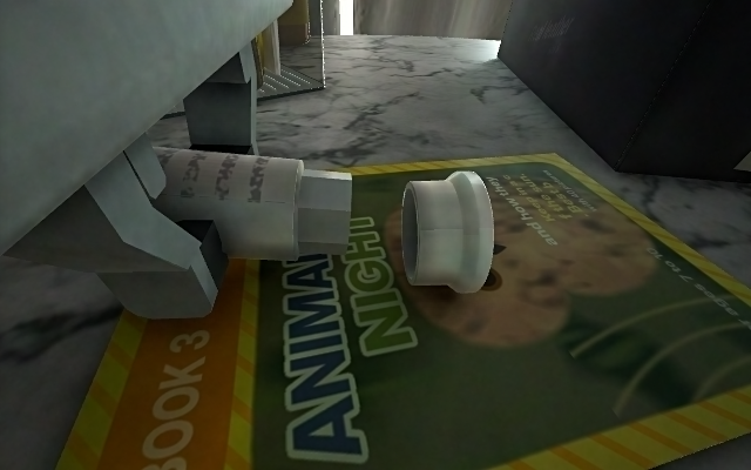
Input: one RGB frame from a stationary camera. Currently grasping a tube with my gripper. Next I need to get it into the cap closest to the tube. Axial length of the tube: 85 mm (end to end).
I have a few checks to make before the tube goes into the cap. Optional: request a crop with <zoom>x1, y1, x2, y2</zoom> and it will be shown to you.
<zoom>80, 0, 510, 430</zoom>
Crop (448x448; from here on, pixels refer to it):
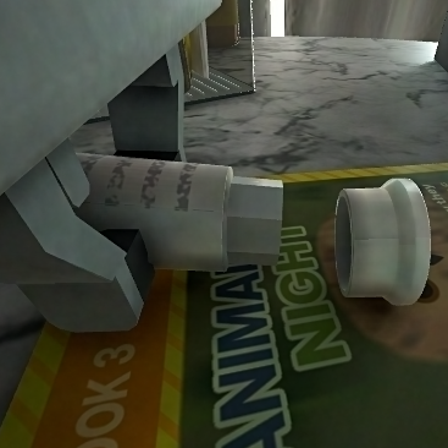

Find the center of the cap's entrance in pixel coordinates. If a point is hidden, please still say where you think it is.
[342, 243]

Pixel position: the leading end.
[279, 223]

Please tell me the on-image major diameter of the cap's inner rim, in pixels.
94 px

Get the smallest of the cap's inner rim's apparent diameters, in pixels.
16 px

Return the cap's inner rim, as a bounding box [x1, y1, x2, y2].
[335, 196, 351, 290]

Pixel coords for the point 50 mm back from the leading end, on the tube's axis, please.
[86, 210]

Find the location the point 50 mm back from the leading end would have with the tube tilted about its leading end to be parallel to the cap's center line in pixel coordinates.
[96, 226]

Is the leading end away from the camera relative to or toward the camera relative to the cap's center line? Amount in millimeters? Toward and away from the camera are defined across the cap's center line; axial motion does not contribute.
away, 4.9 mm

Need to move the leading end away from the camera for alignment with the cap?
no

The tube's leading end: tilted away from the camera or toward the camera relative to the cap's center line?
away

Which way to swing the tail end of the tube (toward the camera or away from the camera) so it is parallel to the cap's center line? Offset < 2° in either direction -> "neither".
away

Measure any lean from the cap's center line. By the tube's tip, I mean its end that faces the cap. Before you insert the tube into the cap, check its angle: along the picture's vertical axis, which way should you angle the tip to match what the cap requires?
Up

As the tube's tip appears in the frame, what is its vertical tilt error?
Tip tilted down

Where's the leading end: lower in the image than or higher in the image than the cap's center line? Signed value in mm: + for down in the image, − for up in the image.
-5.9

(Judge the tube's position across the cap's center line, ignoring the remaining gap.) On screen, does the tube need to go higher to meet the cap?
No
